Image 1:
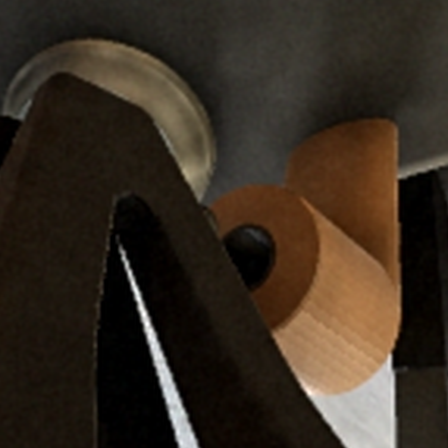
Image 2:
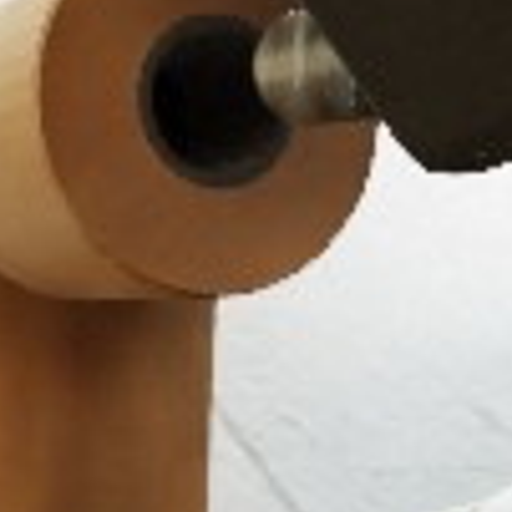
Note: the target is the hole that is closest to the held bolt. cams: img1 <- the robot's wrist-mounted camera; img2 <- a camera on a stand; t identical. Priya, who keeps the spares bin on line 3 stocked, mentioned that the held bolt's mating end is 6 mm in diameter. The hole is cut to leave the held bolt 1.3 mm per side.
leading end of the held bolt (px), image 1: [204, 233]
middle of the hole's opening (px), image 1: [242, 258]
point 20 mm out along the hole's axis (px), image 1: [149, 192]
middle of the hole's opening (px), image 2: [218, 100]
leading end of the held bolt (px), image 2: [289, 71]
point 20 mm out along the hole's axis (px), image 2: [410, 50]
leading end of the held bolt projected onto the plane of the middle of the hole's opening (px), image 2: [214, 92]
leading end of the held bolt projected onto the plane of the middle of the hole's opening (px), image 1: [244, 261]
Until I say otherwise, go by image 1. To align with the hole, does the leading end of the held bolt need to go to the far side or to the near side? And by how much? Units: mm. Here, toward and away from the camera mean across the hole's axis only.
far side, 0.5 mm
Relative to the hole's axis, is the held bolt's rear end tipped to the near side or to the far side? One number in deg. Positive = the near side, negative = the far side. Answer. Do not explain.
-7
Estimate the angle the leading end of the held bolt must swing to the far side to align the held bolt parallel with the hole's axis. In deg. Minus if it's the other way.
7
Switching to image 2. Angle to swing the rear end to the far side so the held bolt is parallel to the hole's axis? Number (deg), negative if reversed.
-7
